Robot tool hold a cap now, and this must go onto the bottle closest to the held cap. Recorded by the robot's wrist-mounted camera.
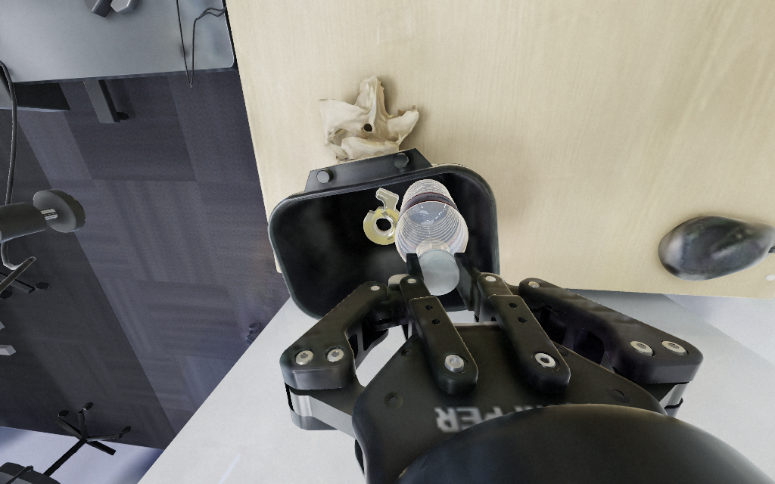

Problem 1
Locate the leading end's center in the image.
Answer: (435, 268)
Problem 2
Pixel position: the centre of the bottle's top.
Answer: (433, 261)
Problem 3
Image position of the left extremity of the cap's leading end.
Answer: (413, 272)
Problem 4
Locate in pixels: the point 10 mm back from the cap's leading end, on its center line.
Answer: (438, 276)
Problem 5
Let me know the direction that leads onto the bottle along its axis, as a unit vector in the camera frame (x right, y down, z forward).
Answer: [0.11, -0.38, 0.92]
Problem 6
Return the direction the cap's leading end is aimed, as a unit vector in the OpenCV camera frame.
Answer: [0.00, -0.36, 0.93]
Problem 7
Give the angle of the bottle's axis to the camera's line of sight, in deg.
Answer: 26.7 degrees
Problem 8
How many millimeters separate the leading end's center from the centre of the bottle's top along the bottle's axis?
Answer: 11.7 mm
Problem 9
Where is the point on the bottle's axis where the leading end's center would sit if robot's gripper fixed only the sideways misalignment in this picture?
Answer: (434, 269)
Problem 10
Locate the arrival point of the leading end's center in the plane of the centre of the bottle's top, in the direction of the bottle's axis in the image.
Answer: (434, 260)
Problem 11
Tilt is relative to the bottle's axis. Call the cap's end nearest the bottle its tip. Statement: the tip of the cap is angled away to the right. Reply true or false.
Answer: false
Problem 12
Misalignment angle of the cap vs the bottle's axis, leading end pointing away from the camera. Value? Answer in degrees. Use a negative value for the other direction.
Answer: 0.0
